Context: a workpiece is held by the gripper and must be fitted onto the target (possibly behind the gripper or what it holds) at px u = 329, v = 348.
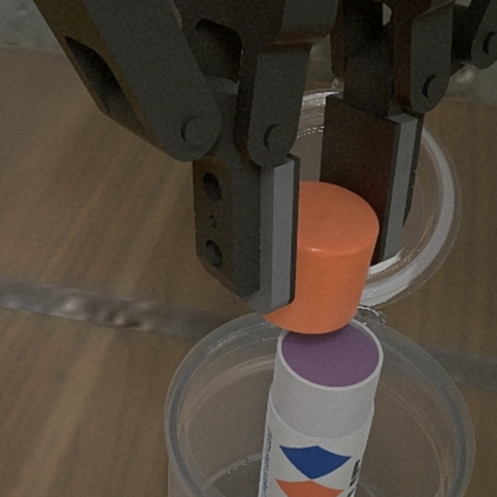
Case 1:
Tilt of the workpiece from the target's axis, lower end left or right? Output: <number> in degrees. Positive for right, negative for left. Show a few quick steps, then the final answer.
Lower end at [302, 293]
20 mm back along its center line: [316, 229]
If it were straight, that would be at [311, 229]
The difference has a component of 5.6 px right
At about 4.43 px/mm, that's 5.6 / 4.43 = 1.3 mm
Its back end leans asin(1.3 / 20) = 4° that way, so its lower end points left
So: -4
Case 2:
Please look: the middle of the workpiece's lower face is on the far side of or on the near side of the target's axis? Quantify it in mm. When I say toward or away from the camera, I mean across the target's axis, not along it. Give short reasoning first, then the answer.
Lower end at [302, 293], target at [329, 348]
Gap along the axis ≈ 6.3 mm
Pushed straight on, it lands at [300, 312]
Its miss has a component of 31.4 px to the far side
Scale that way ≈ 2.93 px/mm
Offset = 31.4 / 2.93 = 10.7 mm
So: 10.7 mm to the far side
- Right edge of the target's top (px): [383, 357]
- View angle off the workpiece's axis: 48°
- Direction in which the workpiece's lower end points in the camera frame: [-0.08, 0.76, 0.64]
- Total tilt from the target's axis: 4°
